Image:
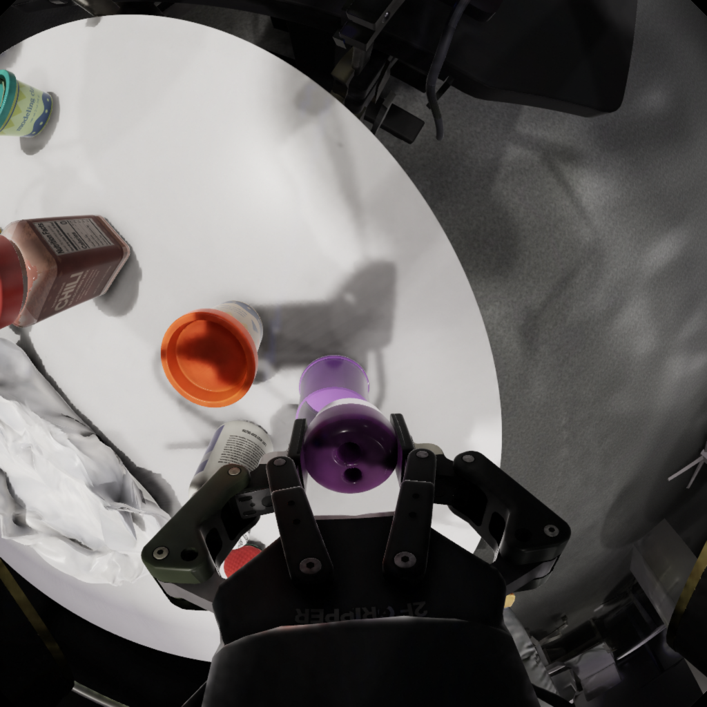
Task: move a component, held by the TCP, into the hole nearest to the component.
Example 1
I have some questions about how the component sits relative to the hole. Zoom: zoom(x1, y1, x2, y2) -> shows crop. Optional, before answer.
zoom(280, 320, 470, 510)
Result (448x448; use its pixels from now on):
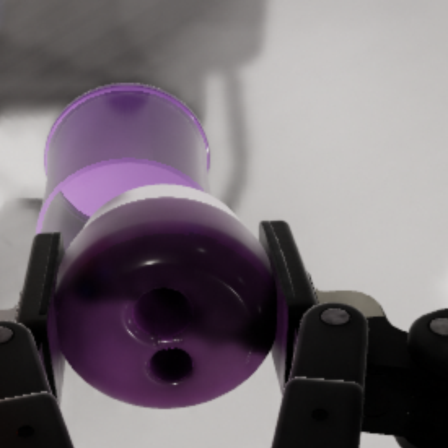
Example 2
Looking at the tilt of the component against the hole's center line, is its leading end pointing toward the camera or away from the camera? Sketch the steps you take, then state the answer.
Leading end at (163, 263)
20 mm back along its center line: (166, 314)
If it were straight, that would be at (168, 318)
The difference has a component of 4.8 px toward the camera
At about 3.8 px/mm, that's 4.8 / 3.8 = 1.3 mm
Its rear end leans asin(1.3 / 20) = 4° that way, so its leading end points away from the camera
Final answer: Away
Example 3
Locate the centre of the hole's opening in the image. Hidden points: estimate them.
(128, 239)
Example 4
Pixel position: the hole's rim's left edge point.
(41, 243)
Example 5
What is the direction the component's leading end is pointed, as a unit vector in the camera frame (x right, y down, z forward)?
[-0.04, -0.30, 0.95]
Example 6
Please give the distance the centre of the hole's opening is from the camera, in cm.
18.8 cm
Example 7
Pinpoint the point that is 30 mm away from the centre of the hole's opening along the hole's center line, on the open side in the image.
(130, 319)
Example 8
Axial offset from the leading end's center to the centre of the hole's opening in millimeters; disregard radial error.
10.1 mm
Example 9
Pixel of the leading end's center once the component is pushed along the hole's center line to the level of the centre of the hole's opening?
(161, 239)
